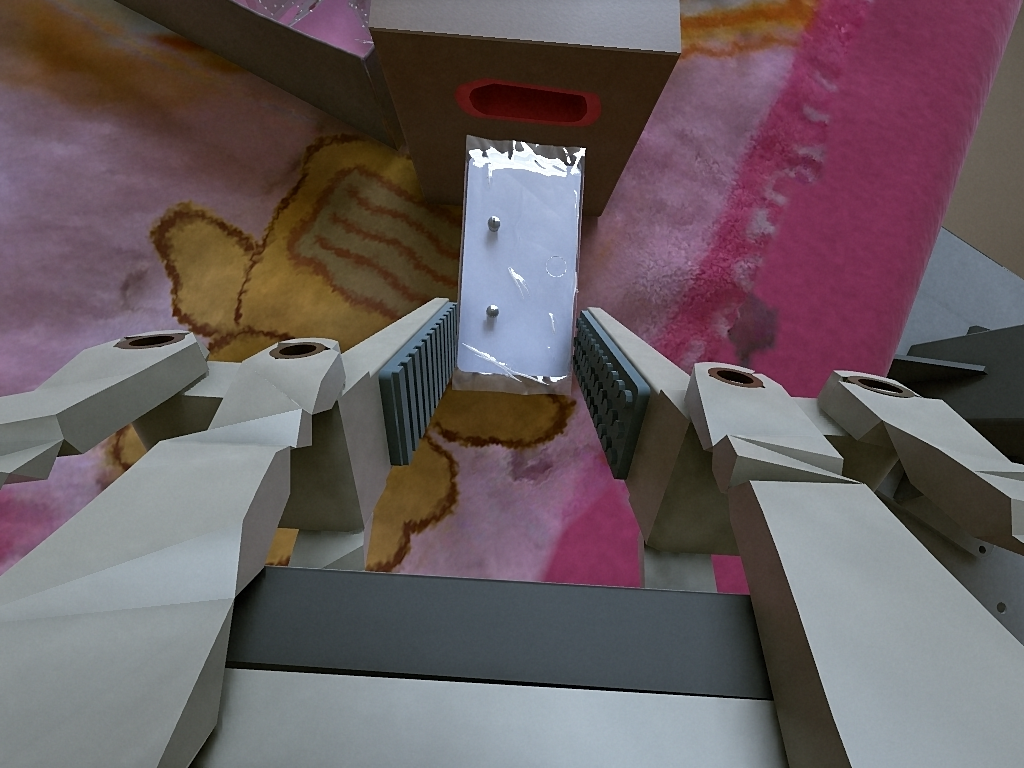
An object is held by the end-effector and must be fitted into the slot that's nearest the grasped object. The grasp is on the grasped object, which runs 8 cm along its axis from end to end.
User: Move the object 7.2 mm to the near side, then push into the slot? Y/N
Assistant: No. That move goes the wrong way. Swing the object's rear end 7° to the near side, pivoting on its leading end. Shift the object 7.2 mm to the far side. Then push it straight in.
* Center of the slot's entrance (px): [529, 103]
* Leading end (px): [526, 141]
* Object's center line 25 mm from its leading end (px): [521, 219]
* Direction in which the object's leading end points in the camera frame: [0.06, -1.00, 0.00]
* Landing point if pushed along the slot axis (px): [528, 82]
